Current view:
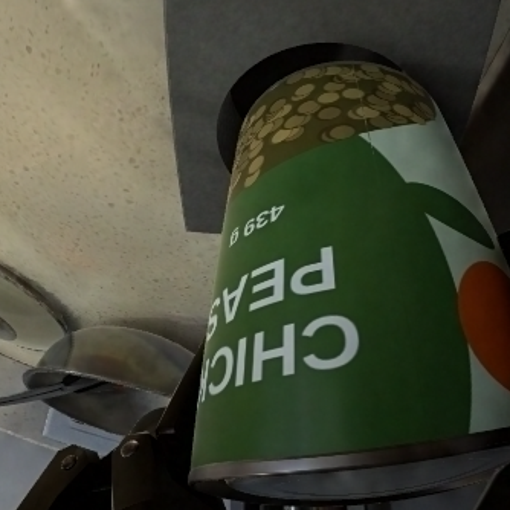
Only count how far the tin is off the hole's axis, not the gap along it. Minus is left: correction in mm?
-6 mm
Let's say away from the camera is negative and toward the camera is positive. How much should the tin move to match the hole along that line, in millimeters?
+5 mm
